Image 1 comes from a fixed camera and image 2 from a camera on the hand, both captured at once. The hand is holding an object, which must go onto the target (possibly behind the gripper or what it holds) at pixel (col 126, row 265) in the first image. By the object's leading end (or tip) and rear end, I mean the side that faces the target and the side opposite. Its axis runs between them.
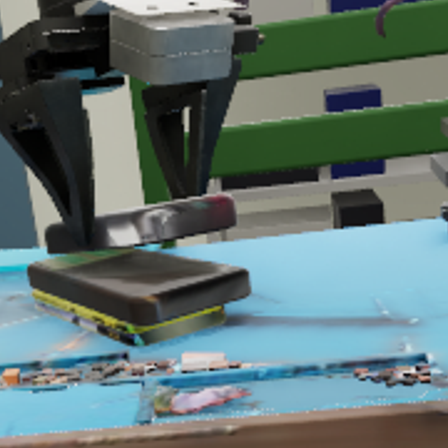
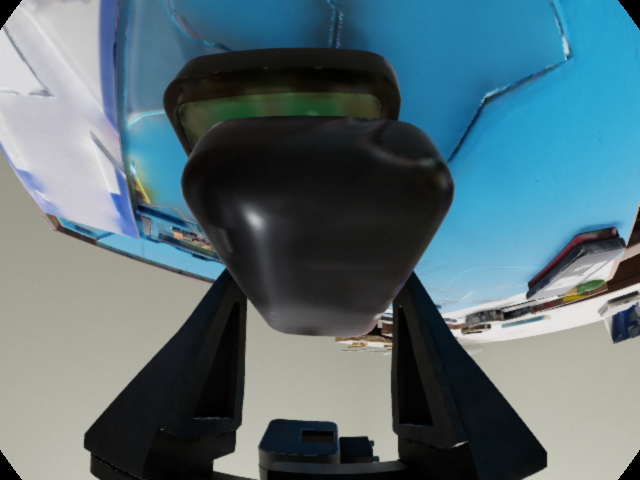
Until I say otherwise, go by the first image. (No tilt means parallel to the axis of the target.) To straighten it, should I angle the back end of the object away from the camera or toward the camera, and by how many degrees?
Toward the camera, 8 degrees
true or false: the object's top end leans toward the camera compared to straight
false
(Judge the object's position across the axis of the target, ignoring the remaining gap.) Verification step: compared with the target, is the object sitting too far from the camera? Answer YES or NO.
YES
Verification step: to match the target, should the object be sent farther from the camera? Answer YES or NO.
NO
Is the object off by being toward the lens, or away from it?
Away from the lens, 3.5 mm.
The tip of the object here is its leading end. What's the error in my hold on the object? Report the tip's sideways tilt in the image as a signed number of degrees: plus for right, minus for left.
3°
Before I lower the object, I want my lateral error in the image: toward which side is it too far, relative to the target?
The right.
